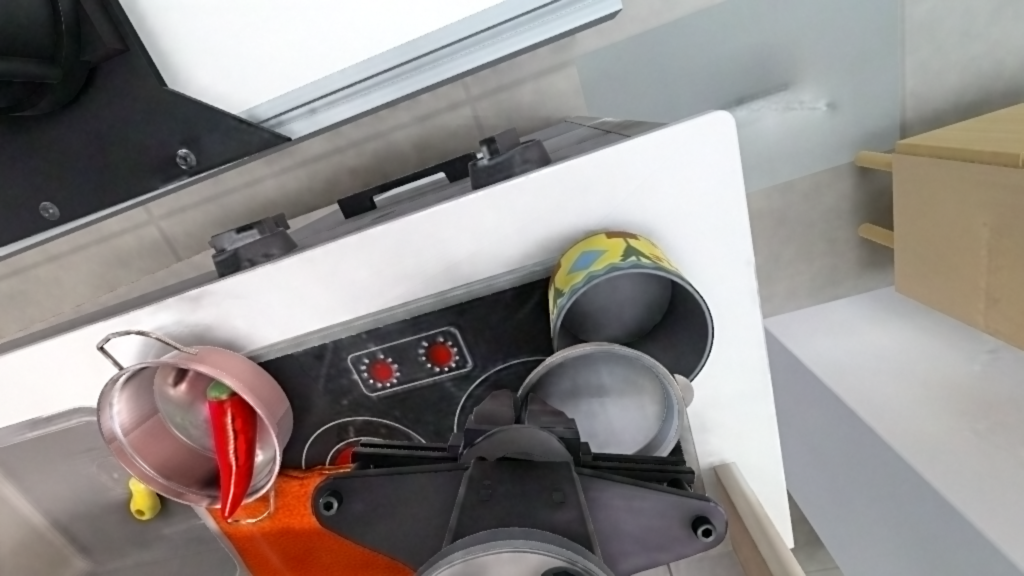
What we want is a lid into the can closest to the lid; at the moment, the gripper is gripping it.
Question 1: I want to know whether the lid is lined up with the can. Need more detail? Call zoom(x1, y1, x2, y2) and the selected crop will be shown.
zoom(460, 206, 830, 576)
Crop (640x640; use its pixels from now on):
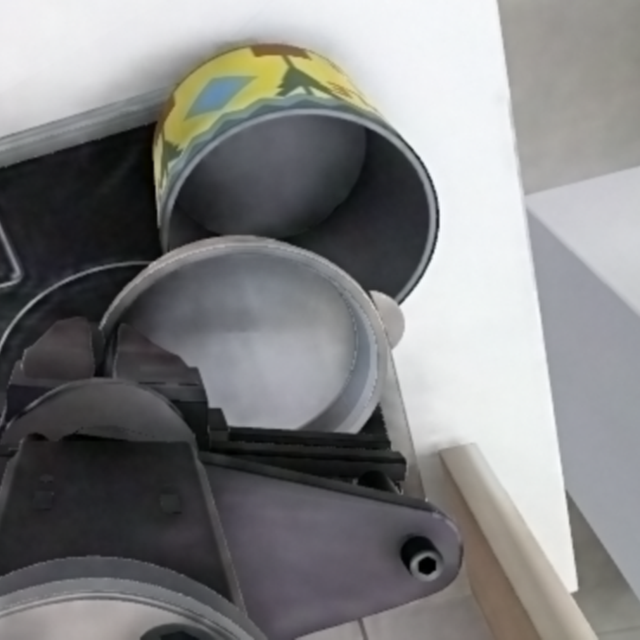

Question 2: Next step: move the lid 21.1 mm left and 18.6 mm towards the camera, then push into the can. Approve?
Not yet. That move goes the wrong way. Move the lid 21.1 mm right and 18.6 mm towards the camera. Then guide it straight in.
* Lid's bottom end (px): [232, 344]
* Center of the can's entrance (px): [297, 235]
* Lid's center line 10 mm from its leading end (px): [238, 373]
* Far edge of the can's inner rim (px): [324, 337]
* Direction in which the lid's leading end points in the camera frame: [0.04, -0.37, 0.93]
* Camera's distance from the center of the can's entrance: 18.0 cm
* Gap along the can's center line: 8.6 mm
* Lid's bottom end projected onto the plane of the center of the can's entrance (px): [228, 322]
